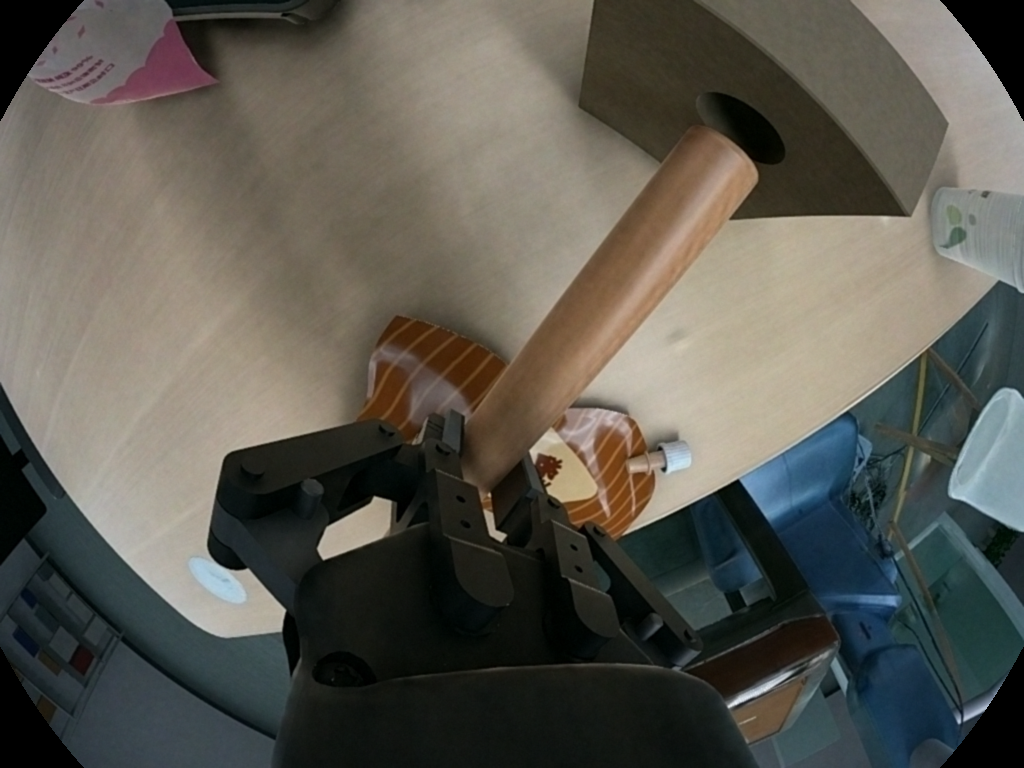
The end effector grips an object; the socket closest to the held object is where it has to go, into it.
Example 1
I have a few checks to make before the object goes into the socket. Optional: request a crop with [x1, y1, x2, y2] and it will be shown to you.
[450, 10, 880, 440]
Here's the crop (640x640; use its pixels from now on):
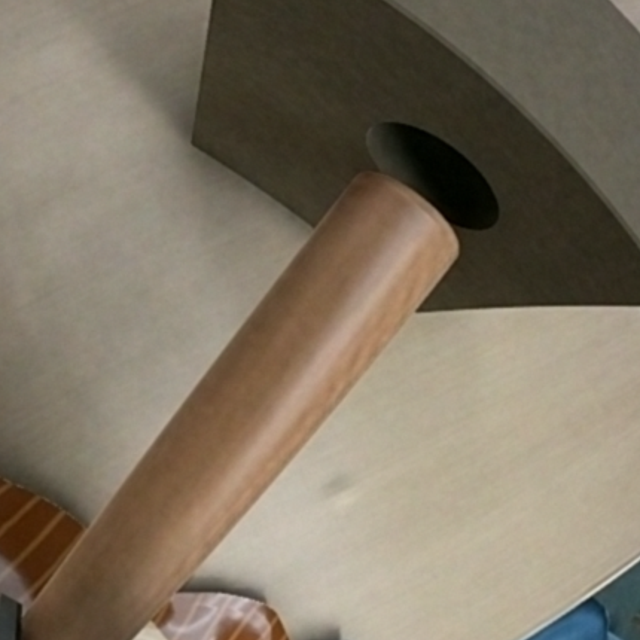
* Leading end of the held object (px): (412, 209)
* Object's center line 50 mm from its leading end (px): (264, 397)
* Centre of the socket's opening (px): (431, 177)
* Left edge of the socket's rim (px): (367, 133)
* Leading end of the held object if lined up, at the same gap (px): (412, 205)
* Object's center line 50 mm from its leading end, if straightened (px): (272, 405)
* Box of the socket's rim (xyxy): [366, 122, 498, 230]
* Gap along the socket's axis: 8.0 mm
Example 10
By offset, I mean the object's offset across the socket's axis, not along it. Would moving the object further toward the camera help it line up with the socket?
Yes
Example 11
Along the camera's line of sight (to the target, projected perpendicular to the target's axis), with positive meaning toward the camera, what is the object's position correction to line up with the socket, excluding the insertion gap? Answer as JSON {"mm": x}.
{"mm": 1.8}
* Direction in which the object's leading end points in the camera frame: [0.54, -0.69, -0.48]
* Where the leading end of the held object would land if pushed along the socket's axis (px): (430, 181)
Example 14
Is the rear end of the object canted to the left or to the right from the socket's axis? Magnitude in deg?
Left, 3°
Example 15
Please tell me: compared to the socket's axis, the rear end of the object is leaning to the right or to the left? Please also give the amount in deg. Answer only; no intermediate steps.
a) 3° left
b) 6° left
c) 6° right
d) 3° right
a
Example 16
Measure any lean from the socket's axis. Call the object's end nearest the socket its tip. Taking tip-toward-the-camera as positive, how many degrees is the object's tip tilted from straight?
8 degrees
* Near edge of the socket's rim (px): (452, 146)
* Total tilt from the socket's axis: 9°
